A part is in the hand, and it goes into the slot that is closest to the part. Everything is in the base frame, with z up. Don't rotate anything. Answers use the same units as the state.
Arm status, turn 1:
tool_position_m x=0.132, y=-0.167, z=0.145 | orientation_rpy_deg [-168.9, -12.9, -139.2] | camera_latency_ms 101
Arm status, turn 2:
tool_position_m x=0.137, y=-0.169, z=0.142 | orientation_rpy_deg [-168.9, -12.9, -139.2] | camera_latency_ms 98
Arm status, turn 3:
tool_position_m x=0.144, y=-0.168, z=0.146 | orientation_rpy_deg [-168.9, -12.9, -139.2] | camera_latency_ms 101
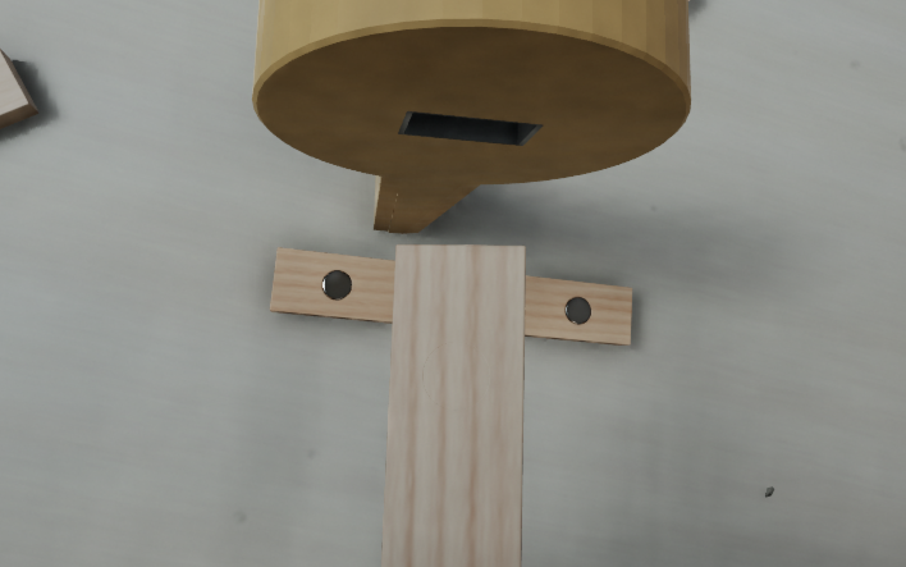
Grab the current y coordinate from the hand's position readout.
-0.168

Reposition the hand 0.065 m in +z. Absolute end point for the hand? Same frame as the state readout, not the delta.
x=0.144, y=-0.168, z=0.211

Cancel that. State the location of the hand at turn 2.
x=0.137, y=-0.169, z=0.142
